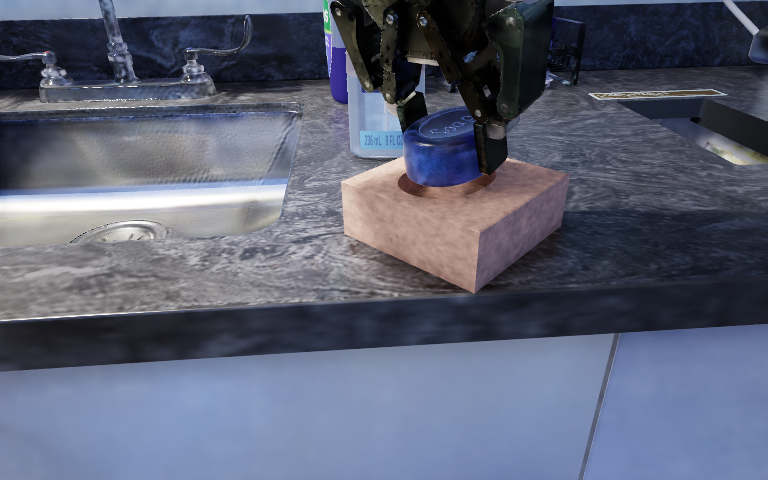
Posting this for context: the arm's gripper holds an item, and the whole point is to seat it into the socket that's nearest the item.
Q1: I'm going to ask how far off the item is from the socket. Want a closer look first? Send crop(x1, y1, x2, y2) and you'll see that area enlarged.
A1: crop(340, 60, 570, 290)
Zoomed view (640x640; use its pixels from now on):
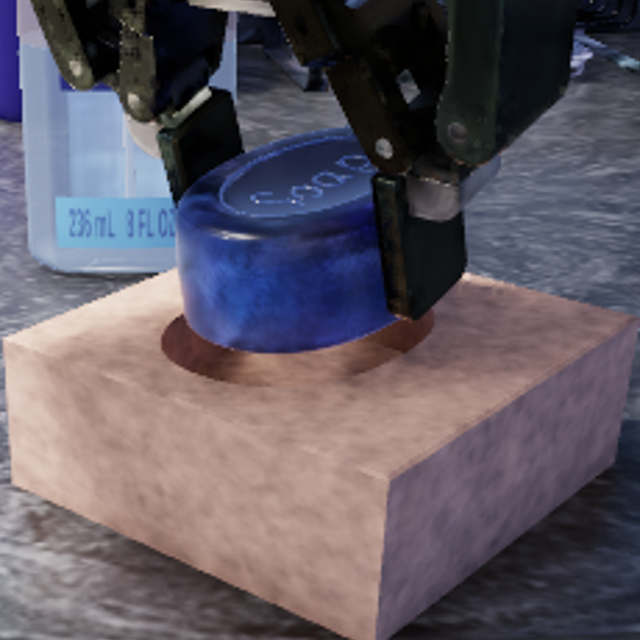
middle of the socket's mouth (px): [299, 326]
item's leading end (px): [319, 290]
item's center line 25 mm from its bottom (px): [315, 191]
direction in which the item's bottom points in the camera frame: [0.11, 0.83, 0.54]
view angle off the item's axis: 65.0 degrees
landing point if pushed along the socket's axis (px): [317, 332]
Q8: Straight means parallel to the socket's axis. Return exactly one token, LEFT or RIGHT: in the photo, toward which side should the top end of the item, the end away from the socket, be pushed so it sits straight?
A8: RIGHT
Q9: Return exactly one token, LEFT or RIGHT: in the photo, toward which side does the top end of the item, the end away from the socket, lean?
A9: LEFT
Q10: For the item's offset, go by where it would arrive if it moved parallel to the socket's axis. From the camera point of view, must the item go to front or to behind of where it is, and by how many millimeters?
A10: To behind, 3.5 mm
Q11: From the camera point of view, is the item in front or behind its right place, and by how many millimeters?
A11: In front, 3.5 mm
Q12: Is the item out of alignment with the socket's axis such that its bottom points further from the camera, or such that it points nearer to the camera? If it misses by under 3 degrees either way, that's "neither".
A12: further
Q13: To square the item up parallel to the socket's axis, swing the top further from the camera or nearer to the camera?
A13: further
